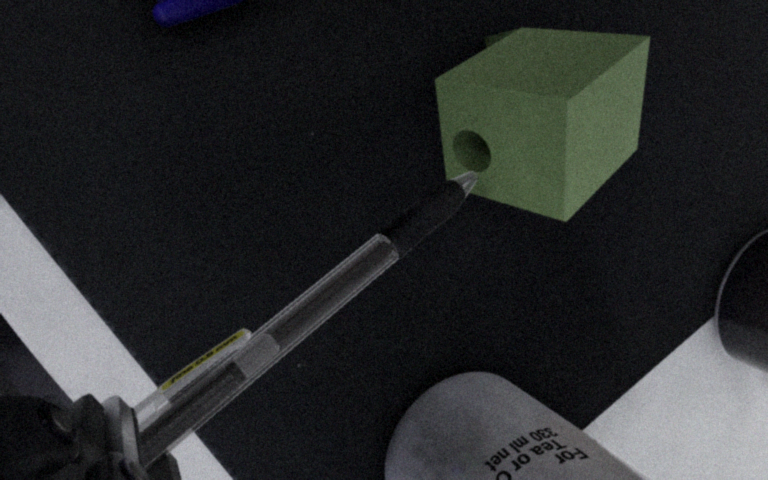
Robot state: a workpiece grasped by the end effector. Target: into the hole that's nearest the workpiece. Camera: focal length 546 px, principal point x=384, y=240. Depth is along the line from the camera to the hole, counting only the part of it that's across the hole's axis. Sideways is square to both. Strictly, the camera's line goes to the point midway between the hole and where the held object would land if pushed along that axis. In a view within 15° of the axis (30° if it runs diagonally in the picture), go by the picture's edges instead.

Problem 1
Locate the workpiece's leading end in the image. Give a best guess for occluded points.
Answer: x=474, y=175
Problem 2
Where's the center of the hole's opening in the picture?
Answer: x=471, y=151
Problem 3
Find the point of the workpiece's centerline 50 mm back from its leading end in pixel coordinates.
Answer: x=362, y=266
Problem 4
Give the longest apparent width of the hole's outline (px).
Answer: 46 px
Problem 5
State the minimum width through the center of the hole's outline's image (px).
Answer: 33 px
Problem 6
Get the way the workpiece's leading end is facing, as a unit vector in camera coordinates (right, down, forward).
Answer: [0.72, -0.58, 0.39]
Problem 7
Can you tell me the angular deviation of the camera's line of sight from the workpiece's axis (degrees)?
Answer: 55°
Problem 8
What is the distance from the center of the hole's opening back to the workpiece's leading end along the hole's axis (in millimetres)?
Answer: 8 mm
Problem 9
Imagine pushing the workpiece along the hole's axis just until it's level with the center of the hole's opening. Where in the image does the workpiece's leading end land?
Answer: x=487, y=164
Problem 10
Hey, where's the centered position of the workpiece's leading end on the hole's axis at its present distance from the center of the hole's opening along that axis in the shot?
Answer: x=457, y=161
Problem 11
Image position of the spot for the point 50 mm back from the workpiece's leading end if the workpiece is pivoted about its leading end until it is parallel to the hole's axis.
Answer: x=370, y=257
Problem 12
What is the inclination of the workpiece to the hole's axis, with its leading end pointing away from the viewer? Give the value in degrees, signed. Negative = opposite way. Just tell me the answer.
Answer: -9
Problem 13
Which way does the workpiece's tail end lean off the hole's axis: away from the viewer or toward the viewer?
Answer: Away
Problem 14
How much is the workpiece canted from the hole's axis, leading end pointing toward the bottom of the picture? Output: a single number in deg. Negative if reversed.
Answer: -1
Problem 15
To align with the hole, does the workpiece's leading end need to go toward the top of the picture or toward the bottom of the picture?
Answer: Up
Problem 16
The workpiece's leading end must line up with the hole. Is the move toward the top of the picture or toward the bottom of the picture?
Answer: Up
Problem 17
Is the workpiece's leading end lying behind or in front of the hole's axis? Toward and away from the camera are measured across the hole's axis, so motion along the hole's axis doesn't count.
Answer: In front
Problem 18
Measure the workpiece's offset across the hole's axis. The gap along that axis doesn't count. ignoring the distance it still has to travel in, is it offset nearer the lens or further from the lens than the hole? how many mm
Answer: nearer the lens, 2 mm
